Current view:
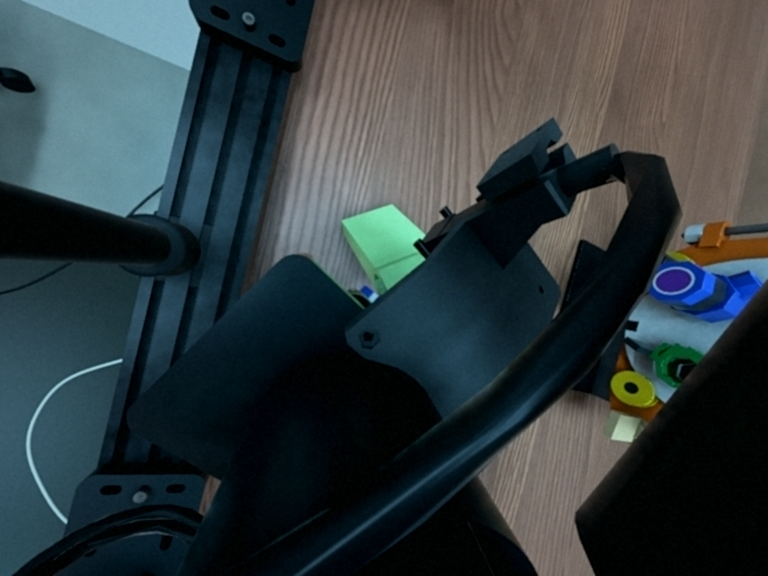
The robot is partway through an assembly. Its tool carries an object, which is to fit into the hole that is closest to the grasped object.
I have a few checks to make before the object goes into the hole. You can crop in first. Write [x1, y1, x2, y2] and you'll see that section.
[320, 250, 420, 350]
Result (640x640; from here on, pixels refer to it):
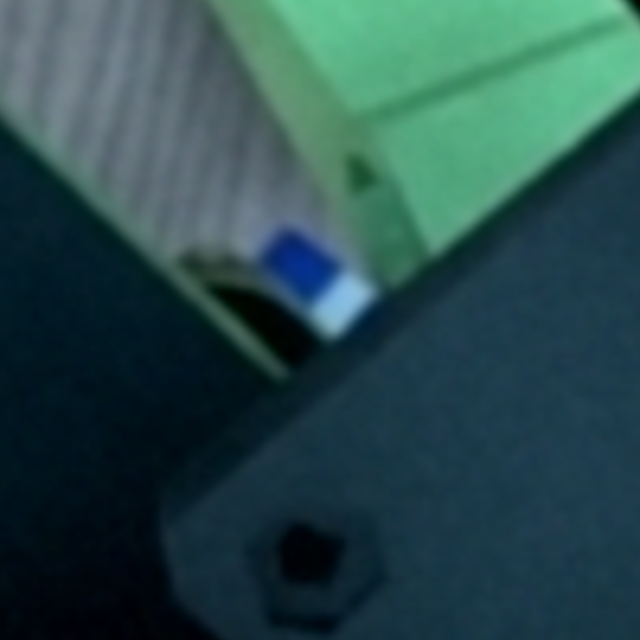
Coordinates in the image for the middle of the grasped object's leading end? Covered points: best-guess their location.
(340, 275)
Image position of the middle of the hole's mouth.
(382, 228)
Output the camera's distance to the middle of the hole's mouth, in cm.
17.2 cm
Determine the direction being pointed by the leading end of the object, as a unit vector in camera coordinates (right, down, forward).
[0.65, -0.74, 0.17]
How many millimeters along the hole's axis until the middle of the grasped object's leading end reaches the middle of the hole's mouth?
5.4 mm
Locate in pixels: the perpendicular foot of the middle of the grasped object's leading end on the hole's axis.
(338, 246)
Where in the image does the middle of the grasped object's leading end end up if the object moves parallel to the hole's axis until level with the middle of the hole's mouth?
(382, 258)
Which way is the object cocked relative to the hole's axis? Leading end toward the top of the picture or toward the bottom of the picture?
up
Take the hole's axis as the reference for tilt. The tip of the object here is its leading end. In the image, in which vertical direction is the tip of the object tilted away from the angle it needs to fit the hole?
Up
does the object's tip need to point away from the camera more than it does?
yes
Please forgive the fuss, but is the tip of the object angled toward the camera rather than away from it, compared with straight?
Yes
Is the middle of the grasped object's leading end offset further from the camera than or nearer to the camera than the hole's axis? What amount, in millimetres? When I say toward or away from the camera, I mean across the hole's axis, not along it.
Unclear from this view: somewhere between 0.0 mm and 13.0 mm further. A closer look or another angle would help.
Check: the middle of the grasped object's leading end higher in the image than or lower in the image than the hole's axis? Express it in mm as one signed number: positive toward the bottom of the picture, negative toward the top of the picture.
+3.1
